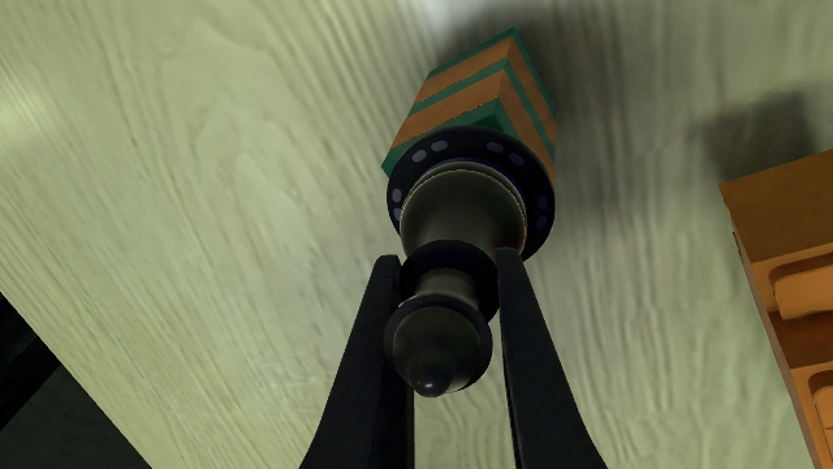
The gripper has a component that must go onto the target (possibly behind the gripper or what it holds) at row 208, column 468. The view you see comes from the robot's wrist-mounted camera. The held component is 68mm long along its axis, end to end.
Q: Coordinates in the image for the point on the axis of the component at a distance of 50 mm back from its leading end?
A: [442, 319]
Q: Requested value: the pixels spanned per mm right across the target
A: 4.3
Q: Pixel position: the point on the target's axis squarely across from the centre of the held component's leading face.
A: [464, 225]
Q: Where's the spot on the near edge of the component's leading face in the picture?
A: [478, 162]
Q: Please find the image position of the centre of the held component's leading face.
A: [463, 222]
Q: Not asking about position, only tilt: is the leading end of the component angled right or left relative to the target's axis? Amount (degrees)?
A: Left, 0.5 deg
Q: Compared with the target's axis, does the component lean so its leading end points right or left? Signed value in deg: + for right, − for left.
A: -0.5
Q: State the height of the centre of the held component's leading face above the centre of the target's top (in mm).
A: 7 mm
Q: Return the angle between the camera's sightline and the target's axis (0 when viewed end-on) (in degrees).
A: 32.9 deg
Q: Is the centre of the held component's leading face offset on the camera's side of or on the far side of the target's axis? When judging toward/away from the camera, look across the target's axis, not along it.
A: Camera's side
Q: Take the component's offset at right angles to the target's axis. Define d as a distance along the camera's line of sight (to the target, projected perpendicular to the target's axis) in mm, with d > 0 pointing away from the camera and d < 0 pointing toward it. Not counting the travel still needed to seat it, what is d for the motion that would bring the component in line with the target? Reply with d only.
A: 1
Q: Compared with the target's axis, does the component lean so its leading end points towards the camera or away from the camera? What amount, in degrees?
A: Away, 17.3 deg
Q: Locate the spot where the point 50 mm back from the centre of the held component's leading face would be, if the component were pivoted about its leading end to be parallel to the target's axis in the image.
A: [421, 394]
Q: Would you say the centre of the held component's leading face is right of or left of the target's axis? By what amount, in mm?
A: 0 mm
